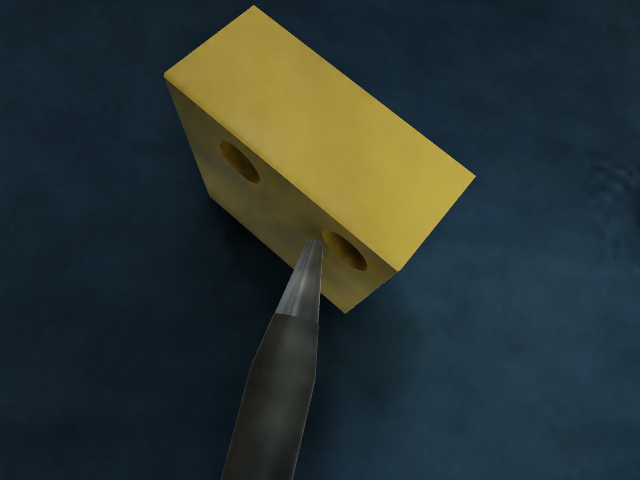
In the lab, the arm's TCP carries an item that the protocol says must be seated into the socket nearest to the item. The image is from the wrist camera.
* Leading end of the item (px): [315, 242]
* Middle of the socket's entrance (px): [344, 250]
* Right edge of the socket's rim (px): [365, 270]
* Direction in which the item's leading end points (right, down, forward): [0.22, -0.92, 0.32]
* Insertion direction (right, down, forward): [0.64, -0.70, 0.30]
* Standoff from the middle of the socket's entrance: 2.0 mm
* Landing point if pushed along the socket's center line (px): [323, 233]
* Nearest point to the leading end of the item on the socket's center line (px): [336, 259]
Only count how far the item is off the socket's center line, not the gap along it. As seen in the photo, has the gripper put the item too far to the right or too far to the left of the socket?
It has put it too far to the left.
